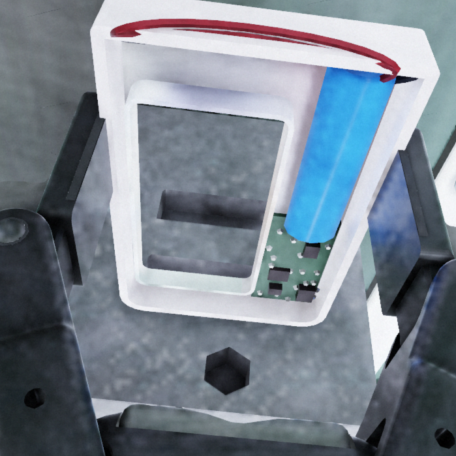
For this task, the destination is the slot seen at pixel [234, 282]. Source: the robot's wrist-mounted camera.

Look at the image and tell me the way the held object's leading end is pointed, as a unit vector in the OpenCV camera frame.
[-0.11, 0.68, 0.73]

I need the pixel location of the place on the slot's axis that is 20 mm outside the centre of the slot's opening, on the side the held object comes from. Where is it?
x=240, y=249

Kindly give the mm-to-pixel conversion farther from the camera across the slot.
2.2

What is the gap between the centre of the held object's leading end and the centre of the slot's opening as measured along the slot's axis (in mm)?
22 mm

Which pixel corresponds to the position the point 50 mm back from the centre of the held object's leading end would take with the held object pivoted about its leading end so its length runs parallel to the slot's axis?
x=239, y=196

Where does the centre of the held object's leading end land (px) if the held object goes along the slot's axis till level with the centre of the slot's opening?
x=217, y=337

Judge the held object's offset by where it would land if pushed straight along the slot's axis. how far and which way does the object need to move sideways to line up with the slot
3 mm right

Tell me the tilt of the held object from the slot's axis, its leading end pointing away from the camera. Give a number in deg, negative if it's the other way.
-1

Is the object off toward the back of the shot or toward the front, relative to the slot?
Toward the front

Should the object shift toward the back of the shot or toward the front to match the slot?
Toward the back

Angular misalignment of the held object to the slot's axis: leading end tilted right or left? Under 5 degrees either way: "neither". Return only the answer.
neither

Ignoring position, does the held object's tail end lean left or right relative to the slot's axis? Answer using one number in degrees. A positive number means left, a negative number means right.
0
